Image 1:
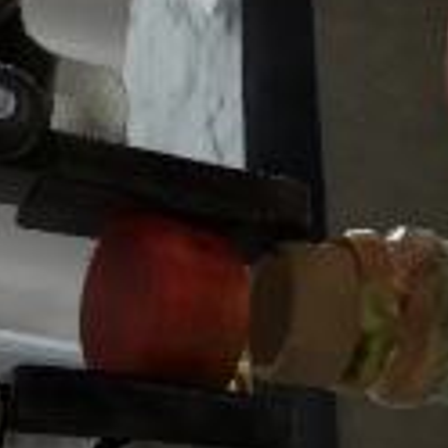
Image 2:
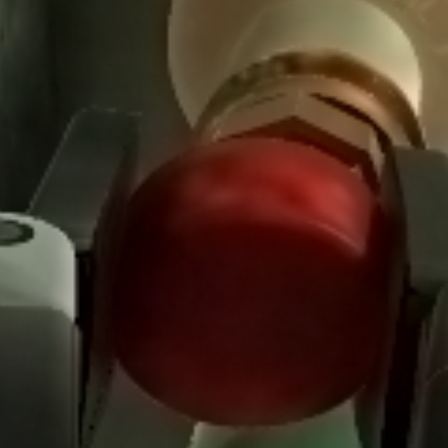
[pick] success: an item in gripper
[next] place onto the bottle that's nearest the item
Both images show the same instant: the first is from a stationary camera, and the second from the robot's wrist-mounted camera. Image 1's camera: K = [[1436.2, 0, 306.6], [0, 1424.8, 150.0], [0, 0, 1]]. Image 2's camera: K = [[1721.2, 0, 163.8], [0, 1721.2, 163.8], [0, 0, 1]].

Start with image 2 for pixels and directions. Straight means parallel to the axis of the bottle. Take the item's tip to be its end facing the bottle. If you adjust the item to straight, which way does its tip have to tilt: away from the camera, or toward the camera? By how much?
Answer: Away from the camera, 13 degrees

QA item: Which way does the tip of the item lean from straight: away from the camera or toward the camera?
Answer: The tip leans 13° toward the camera.
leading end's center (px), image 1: (202, 321)
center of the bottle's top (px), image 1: (269, 309)
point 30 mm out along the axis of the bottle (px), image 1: (59, 287)
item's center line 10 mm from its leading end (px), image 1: (139, 308)
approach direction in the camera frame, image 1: [0.92, 0.14, 0.36]
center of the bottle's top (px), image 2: (286, 219)
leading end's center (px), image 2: (251, 247)
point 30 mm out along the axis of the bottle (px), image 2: (260, 337)
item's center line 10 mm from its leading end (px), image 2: (241, 309)
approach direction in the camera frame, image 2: [0.14, -0.29, 0.95]
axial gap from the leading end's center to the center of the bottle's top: 9.8 mm
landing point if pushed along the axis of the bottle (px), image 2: (260, 213)
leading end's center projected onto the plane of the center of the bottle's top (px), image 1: (268, 327)
